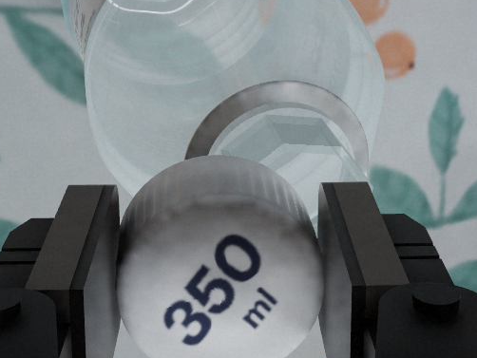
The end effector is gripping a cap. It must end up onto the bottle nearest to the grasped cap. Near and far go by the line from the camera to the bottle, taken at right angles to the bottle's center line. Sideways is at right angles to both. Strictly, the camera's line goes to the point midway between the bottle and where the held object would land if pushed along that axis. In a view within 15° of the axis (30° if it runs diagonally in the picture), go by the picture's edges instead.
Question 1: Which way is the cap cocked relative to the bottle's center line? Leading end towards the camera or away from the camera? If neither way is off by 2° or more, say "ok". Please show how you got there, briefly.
Leading end at (215,244)
10 mm back along its center line: (220,276)
If it were straight, that would be at (228,280)
The difference has a component of 6.3 px towards the camera
At about 5.88 px/mm, that's 6.3 / 5.88 = 1.1 mm
Its tail end leans asin(1.1 / 10) = 6° that way, so its leading end points away from the camera
Answer: away
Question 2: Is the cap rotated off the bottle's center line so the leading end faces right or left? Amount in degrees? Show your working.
Leading end at (215,244)
10 mm back along its center line: (220,276)
If it were straight, that would be at (228,280)
The difference has a component of 6.7 px left
At about 7.04 px/mm, that's 6.7 / 7.04 = 1.0 mm
Its tail end leans asin(1.0 / 10) = 6° that way, so its leading end points right
Answer: 6° right
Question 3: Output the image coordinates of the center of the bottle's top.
(299,211)
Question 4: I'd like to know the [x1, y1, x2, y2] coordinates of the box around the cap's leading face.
[117, 154, 311, 330]
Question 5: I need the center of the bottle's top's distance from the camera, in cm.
17.1 cm
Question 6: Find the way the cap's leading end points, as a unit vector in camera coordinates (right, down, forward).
[-0.10, -0.30, 0.95]
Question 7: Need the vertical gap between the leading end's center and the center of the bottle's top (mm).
4.0
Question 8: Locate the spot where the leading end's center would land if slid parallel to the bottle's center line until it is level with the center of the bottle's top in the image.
(210,231)
